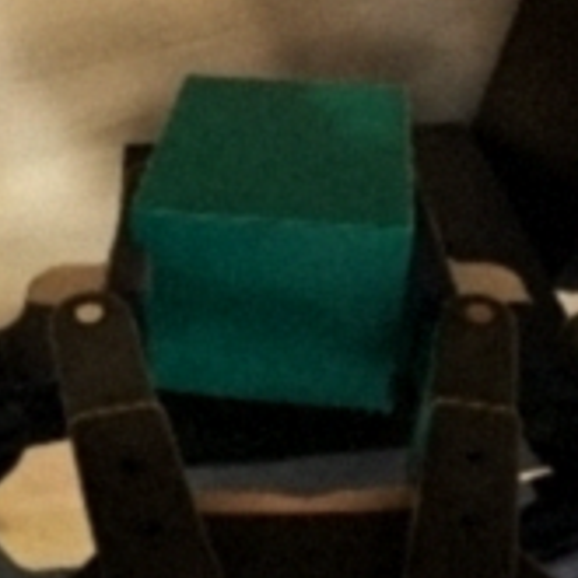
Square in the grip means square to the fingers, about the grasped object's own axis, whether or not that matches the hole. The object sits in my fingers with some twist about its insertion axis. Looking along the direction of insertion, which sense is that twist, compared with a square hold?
Clockwise
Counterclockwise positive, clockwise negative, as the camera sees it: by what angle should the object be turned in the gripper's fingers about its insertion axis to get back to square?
9°
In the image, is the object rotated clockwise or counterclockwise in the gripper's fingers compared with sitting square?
clockwise
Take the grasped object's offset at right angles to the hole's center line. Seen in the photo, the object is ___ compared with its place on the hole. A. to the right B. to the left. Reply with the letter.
B
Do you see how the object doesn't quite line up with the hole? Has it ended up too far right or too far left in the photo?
It's ended up too far left.
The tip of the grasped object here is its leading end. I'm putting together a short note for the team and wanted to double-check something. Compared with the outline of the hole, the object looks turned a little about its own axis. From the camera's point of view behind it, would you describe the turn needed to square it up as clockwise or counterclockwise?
Counterclockwise
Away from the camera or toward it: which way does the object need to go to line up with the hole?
away
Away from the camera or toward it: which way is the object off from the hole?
toward
